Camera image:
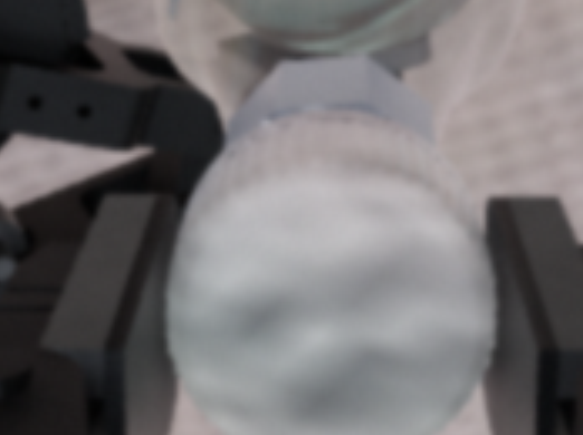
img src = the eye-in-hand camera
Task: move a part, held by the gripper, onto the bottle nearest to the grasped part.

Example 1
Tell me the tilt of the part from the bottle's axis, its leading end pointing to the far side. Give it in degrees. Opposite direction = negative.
8.3

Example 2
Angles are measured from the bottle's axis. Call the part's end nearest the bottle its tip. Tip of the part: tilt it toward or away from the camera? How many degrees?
Toward, 8.3°

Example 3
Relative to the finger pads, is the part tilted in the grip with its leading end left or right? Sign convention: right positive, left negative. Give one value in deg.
0.1

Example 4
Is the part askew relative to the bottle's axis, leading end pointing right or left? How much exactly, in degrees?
Left, 0.5 degrees

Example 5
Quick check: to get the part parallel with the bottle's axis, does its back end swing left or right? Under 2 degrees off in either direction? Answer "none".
none

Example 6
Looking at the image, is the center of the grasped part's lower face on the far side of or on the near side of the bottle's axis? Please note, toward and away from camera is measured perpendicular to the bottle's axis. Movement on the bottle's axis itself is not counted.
Near side

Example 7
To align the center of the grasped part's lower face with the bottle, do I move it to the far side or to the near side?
Far side

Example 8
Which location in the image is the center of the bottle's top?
(331, 202)

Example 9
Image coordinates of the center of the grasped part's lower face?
(331, 253)

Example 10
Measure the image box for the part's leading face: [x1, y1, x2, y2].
[179, 108, 482, 393]

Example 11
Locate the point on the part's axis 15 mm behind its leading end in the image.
(331, 314)

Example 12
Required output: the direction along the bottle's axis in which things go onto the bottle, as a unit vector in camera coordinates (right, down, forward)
[0.01, -0.33, 0.94]

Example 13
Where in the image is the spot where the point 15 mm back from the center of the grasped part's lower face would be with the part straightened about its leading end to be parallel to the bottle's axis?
(329, 335)

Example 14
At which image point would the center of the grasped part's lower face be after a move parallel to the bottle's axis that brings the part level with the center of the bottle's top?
(333, 185)

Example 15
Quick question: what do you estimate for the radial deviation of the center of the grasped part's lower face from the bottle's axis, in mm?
2.2 mm
